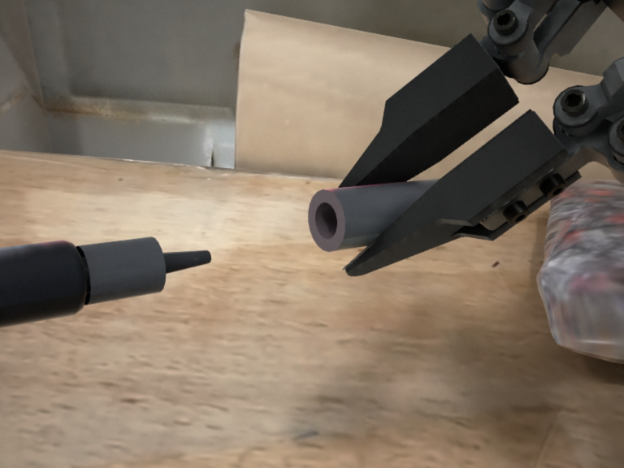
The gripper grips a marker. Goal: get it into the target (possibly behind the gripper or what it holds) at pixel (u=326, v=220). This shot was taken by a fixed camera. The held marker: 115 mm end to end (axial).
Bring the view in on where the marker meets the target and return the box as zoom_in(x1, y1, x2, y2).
zoom_in(90, 60, 450, 420)
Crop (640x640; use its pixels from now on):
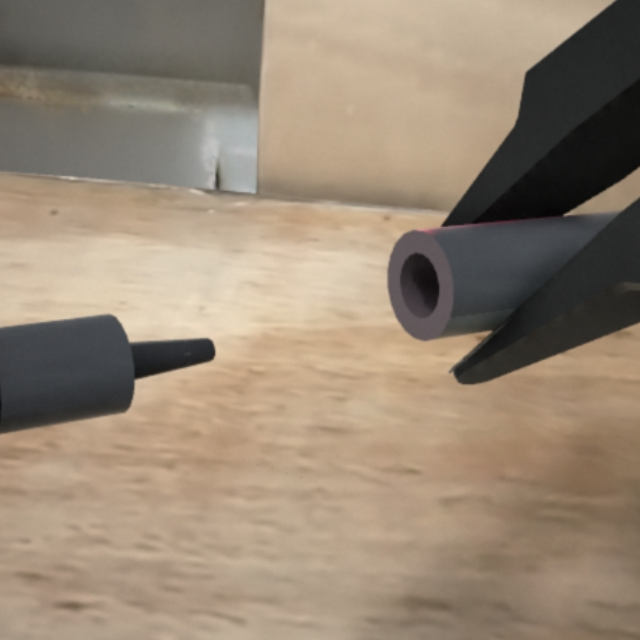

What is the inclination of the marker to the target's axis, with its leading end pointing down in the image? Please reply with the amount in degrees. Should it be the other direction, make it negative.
0

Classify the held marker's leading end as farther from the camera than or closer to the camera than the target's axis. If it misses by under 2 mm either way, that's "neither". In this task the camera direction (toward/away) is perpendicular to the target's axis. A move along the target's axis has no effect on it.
neither
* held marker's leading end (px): [211, 349]
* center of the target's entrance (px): [419, 285]
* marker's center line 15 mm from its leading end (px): [93, 367]
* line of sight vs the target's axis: 54°
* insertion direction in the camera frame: [0.82, -0.11, 0.57]
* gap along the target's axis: 32.6 mm
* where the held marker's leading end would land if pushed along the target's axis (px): [425, 318]
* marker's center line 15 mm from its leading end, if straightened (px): [93, 366]
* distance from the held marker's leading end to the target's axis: 4.6 mm
